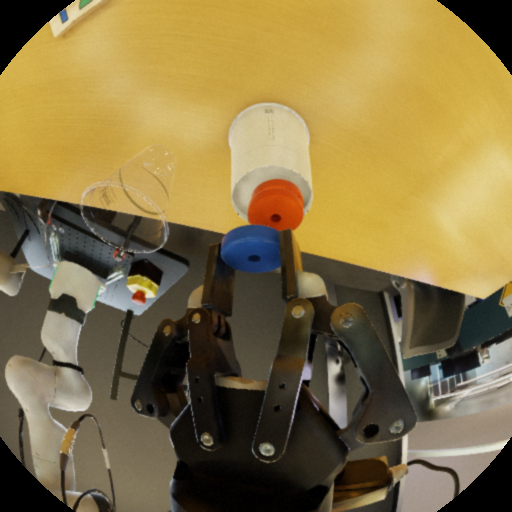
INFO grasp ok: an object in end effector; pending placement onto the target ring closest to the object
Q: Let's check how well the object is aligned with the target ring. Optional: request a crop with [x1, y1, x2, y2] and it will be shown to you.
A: [170, 150, 320, 300]
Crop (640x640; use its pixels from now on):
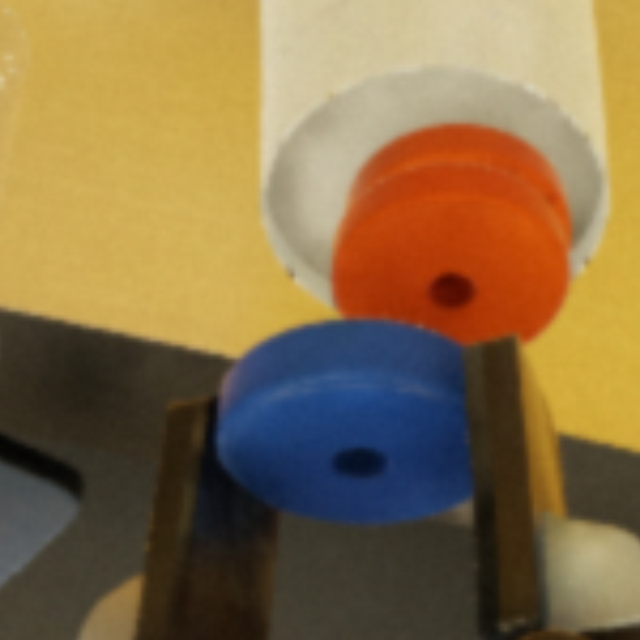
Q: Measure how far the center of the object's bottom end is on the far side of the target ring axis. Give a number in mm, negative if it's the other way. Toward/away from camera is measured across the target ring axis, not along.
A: -5
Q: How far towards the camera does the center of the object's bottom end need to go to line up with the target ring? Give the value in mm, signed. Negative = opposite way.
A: -5
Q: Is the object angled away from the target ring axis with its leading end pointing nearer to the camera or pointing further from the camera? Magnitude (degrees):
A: 5° nearer
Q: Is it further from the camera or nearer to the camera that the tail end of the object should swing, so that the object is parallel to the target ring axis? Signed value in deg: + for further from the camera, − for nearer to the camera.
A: -5
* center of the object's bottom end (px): (362, 400)
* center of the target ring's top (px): (451, 292)
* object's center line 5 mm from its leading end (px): (361, 431)
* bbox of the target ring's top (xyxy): [333, 201, 569, 368]
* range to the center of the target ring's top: 14.3 cm
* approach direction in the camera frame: [0.02, -0.82, 0.58]
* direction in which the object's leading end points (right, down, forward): [0.02, -0.86, 0.51]
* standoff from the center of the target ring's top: 25 mm
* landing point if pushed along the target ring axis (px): (366, 270)
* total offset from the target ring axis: 14 mm
